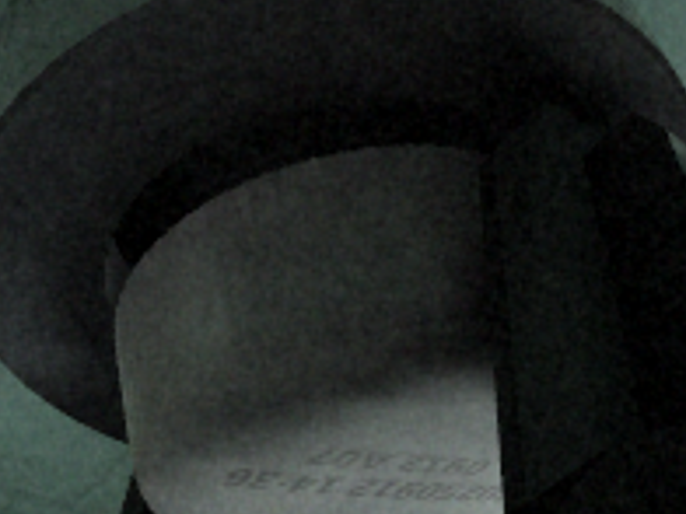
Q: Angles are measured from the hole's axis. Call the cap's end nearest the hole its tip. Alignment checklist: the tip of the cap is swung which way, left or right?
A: left
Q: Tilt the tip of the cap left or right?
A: Right
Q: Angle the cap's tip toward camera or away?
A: away
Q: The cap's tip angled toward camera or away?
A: toward
